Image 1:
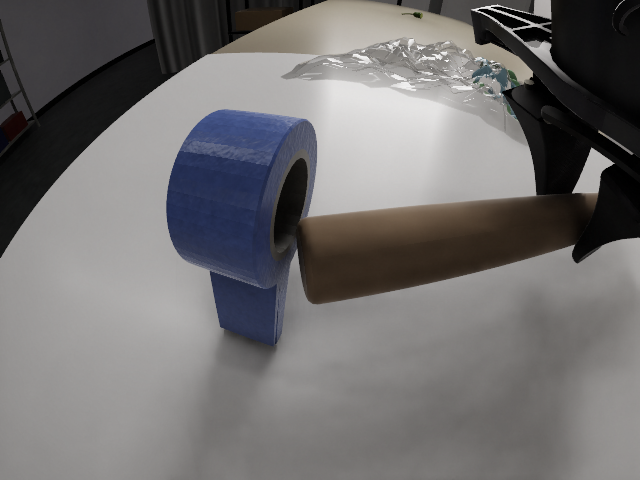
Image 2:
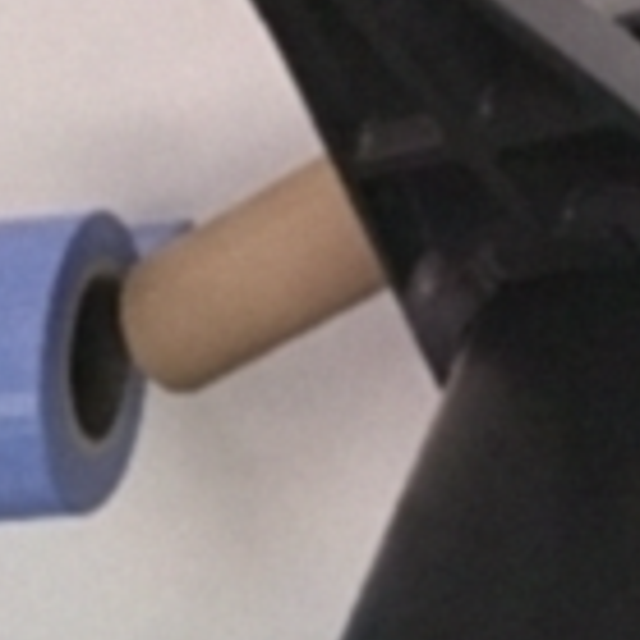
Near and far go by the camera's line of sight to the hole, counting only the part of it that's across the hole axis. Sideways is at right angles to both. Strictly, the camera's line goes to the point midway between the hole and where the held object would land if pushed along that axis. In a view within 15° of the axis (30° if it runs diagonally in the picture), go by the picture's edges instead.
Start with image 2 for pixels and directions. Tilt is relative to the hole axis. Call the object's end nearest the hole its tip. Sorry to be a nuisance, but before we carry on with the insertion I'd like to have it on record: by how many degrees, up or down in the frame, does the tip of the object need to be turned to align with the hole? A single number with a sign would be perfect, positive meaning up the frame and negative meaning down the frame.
+19°

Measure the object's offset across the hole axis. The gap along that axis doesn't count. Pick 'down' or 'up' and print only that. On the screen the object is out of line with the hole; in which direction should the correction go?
down

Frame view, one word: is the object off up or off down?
up

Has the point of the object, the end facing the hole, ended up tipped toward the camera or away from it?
Away from it

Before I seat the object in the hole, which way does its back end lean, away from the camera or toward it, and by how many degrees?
Toward the camera, by 20 degrees.

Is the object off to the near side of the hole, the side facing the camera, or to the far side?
far

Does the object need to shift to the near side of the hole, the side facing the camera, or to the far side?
near
